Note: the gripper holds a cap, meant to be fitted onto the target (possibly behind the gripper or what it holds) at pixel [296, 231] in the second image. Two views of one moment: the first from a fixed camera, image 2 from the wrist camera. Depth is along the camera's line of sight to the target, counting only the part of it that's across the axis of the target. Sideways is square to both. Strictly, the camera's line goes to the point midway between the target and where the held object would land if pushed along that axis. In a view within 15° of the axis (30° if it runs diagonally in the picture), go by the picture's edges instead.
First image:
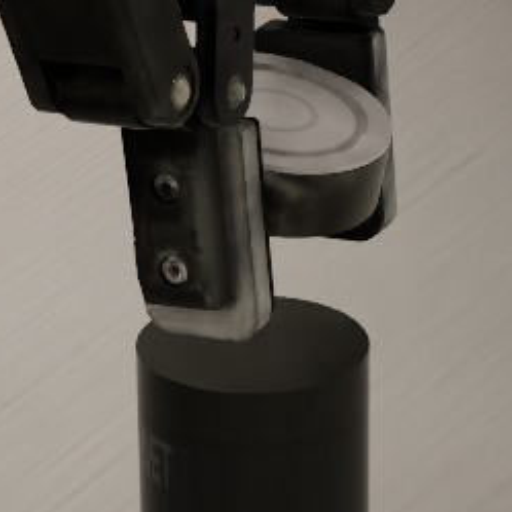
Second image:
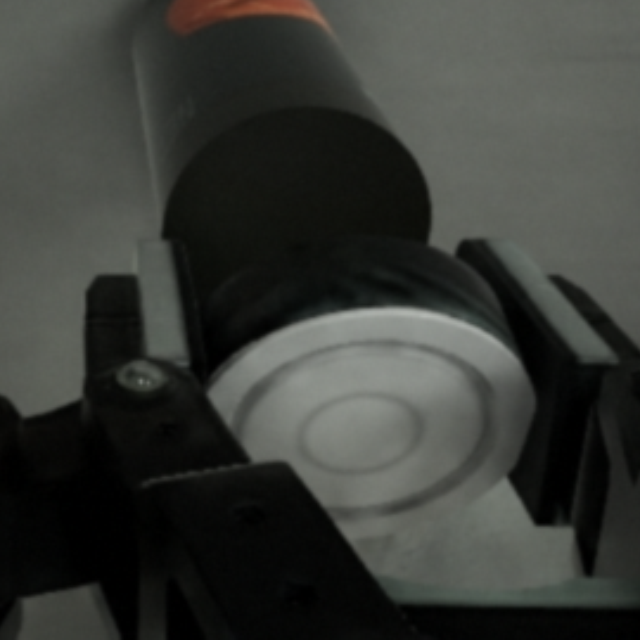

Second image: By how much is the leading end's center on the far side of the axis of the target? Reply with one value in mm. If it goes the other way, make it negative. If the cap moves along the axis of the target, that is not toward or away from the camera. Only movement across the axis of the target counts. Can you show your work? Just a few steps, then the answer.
The second image: leading end at [340, 356], target at [296, 231]
The first image: leading end at [260, 176], target at [252, 342]
Let g be the gap along the axis, d the offset away from the second image's camera, and s the offset to the right in the second image
s ≈ -0.3 mm
In the second image it looks 16.7 mm out along the axis: 0.49 g + 0.87 d = 16.7
In the first image it looks 27.9 mm out along the axis: 0.91 g - 0.05 d + 0.42 s = 27.9
Solving: g = 30.9 mm, d = 1.8 mm
Answer: 1.8
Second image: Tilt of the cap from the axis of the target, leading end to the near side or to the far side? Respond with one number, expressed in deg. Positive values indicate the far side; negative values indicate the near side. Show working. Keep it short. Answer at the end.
If it were straight, the cap would be seen about 36° from end-on
It's seen about 47° from end-on
Its tail end leans 47 - 36 = 11° to the far side, so its leading end points to the near side
Answer: -11
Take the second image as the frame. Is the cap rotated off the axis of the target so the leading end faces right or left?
right
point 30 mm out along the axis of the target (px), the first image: [250, 180]
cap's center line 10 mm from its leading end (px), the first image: [270, 124]
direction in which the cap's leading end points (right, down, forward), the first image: [-0.15, 0.84, 0.53]
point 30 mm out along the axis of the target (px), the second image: [337, 341]
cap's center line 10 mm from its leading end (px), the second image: [355, 417]
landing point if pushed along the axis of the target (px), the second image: [297, 240]
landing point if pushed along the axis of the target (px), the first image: [261, 344]
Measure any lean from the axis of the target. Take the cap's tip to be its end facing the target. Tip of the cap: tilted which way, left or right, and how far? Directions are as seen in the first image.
11° to the left
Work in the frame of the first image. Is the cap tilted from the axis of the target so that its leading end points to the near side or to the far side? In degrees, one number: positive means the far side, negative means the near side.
6
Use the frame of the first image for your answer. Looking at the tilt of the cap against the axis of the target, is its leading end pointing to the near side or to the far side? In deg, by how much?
far side, 6 degrees
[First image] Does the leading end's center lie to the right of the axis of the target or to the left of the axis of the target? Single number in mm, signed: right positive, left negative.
1.6
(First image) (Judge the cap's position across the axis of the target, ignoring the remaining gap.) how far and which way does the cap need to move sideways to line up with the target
1.6 mm left
